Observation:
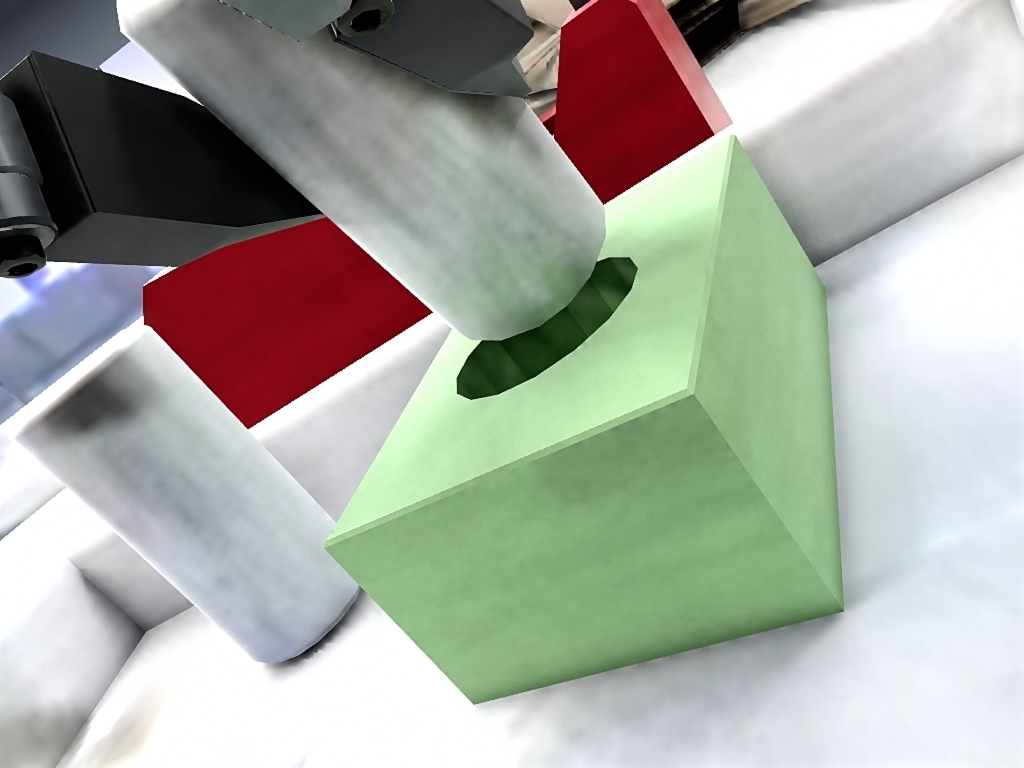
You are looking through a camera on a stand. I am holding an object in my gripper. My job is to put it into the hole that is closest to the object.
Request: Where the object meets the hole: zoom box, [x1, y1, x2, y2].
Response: [240, 10, 790, 560]
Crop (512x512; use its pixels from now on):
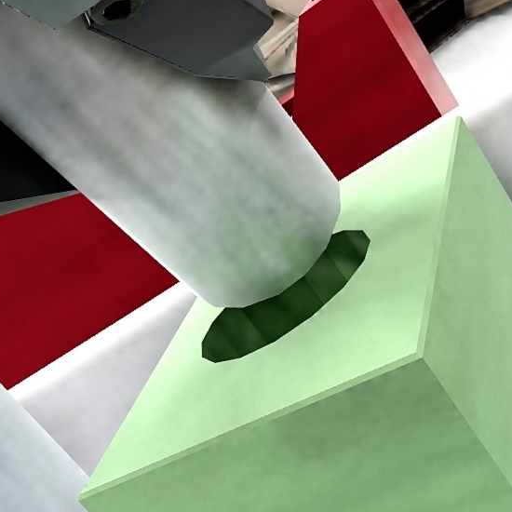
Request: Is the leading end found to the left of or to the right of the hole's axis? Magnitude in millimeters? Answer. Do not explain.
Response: 3.9 mm right
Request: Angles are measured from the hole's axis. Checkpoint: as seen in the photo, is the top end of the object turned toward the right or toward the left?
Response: left
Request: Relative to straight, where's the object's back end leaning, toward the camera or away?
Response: It's leaning toward the camera.
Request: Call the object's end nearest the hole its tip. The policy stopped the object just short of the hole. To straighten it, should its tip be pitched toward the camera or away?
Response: Its tip should be pitched toward the camera.
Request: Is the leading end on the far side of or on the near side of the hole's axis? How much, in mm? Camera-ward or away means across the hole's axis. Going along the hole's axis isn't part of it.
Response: 12.4 mm to the far side
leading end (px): (266, 237)
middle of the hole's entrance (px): (282, 293)
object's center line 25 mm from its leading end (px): (191, 155)
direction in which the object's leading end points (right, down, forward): [0.54, 0.49, 0.69]
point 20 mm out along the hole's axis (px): (219, 208)
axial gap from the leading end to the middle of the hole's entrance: 7.4 mm
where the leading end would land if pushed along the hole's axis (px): (287, 265)
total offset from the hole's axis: 13.0 mm
